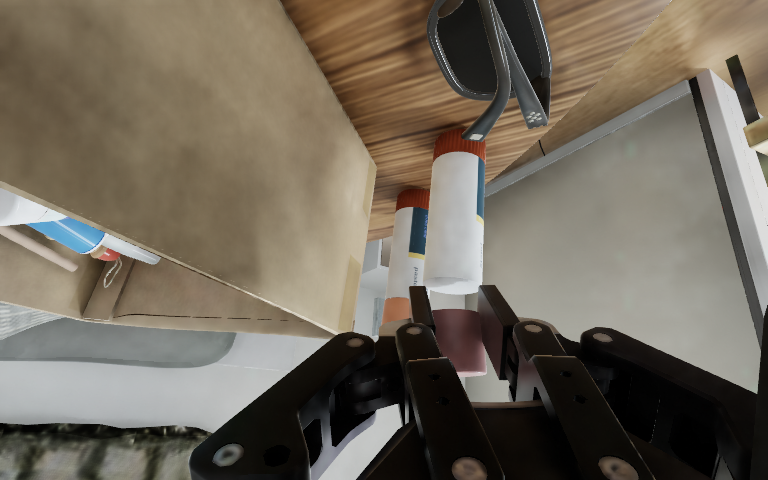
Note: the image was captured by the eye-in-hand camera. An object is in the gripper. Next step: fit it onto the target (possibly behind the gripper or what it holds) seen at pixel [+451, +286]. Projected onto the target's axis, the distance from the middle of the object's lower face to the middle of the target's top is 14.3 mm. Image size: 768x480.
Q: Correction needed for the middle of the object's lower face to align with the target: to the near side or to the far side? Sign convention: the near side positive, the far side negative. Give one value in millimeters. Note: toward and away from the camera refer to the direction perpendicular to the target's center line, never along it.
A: -2.6
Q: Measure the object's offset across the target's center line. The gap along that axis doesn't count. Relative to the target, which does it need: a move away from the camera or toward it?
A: away
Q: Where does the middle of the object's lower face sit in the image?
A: (449, 316)
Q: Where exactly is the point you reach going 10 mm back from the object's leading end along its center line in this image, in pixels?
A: (450, 339)
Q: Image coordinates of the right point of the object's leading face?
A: (482, 315)
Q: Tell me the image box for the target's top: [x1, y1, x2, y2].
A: [422, 277, 481, 294]
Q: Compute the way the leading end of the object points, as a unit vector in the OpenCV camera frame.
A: [0.02, -0.92, 0.39]
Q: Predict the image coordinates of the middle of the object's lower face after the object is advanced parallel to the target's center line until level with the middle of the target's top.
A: (451, 284)
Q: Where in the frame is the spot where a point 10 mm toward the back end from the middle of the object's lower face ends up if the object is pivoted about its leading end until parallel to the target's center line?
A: (448, 339)
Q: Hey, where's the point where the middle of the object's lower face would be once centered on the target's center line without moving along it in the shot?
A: (449, 317)
